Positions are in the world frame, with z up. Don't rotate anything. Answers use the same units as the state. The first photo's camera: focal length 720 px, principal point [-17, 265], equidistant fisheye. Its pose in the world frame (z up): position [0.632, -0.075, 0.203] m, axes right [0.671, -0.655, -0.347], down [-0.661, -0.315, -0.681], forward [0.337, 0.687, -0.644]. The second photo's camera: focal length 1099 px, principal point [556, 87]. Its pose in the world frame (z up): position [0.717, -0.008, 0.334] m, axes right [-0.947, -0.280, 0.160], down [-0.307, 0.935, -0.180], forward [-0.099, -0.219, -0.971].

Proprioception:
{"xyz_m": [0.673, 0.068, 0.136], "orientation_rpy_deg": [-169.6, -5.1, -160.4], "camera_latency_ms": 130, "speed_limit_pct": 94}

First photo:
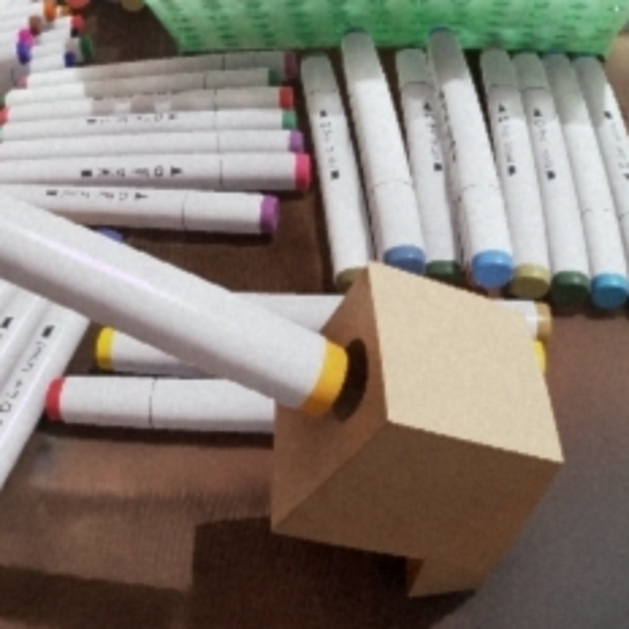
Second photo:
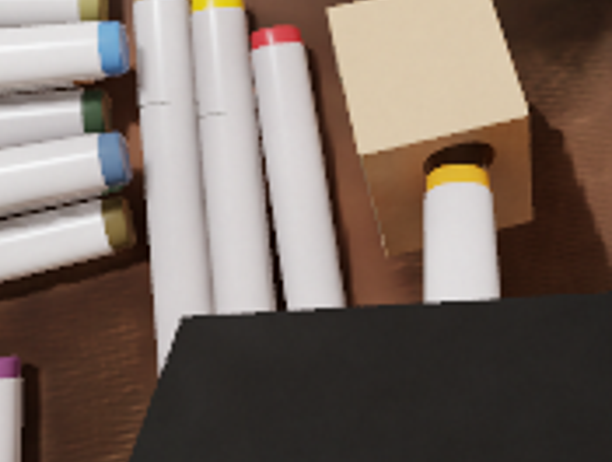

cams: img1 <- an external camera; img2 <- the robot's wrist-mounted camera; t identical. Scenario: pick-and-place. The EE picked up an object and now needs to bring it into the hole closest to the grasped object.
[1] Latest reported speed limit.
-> 94%
